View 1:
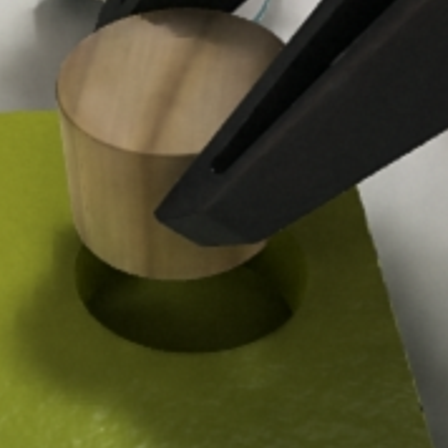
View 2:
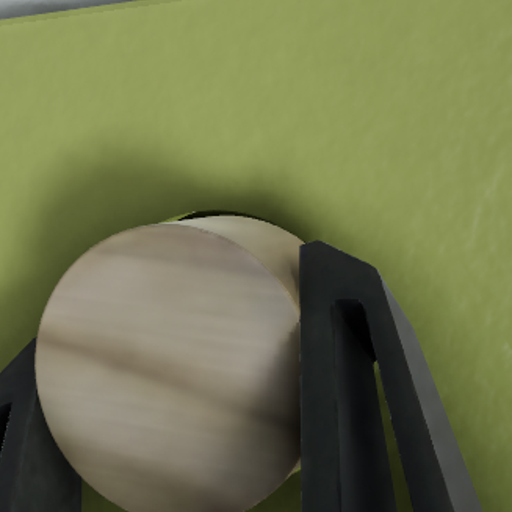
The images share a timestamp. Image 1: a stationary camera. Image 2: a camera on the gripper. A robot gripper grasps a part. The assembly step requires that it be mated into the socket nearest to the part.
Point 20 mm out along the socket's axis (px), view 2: [177, 381]

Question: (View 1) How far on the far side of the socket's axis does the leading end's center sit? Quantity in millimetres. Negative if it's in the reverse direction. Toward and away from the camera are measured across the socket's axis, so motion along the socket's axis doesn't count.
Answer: 3.6

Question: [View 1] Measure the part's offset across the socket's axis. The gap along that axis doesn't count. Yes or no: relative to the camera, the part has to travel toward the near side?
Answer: Yes
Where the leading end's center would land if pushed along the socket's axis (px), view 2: [245, 332]
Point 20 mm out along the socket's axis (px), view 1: [195, 156]
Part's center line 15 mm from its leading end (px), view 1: [176, 118]
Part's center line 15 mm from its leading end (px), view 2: [188, 364]
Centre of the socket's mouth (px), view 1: [190, 267]
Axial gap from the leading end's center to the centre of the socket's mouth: 9.2 mm

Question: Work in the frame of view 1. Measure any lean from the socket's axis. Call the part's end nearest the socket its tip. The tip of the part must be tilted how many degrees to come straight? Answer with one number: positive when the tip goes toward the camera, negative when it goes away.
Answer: +4.6°

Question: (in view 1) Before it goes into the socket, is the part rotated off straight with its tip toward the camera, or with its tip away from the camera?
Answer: It's rotated with its tip away from the camera.
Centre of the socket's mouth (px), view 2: [218, 349]
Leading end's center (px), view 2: [229, 344]
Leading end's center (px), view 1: [176, 204]
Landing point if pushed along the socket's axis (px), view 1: [174, 252]
